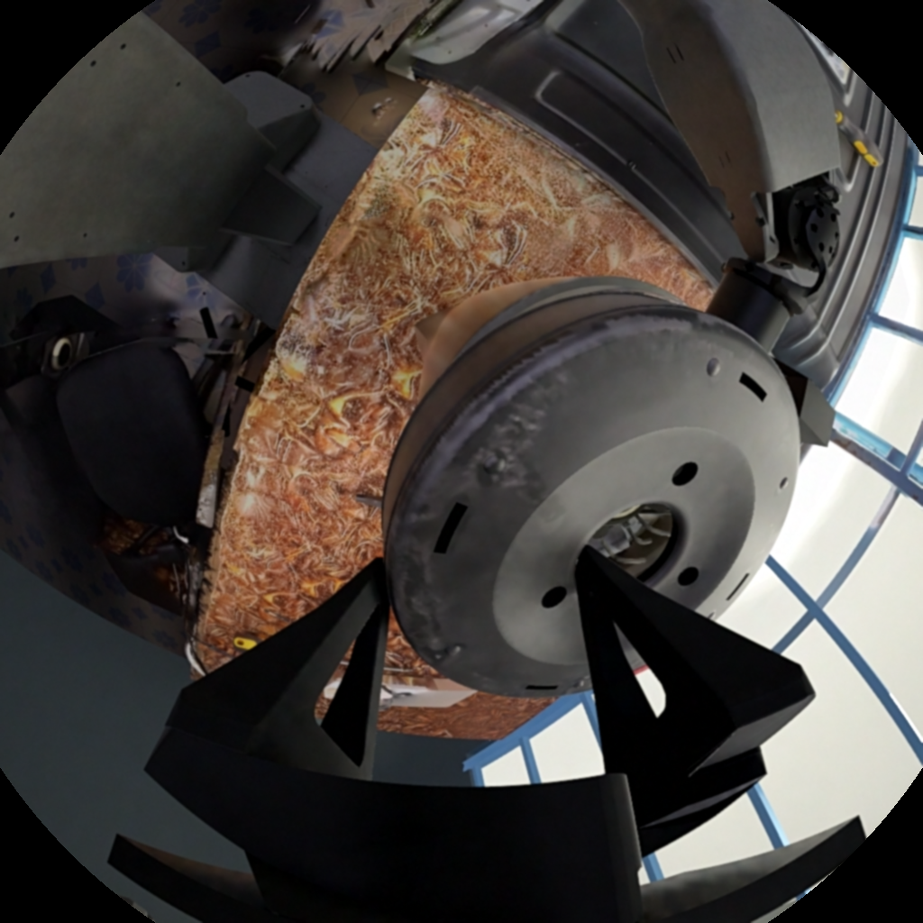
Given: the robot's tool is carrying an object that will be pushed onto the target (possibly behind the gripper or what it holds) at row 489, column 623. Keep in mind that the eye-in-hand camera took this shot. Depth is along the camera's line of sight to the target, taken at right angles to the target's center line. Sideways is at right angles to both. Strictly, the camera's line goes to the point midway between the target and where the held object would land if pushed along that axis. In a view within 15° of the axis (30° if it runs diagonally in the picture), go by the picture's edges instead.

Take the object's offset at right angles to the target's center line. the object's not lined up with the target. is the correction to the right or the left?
to the right
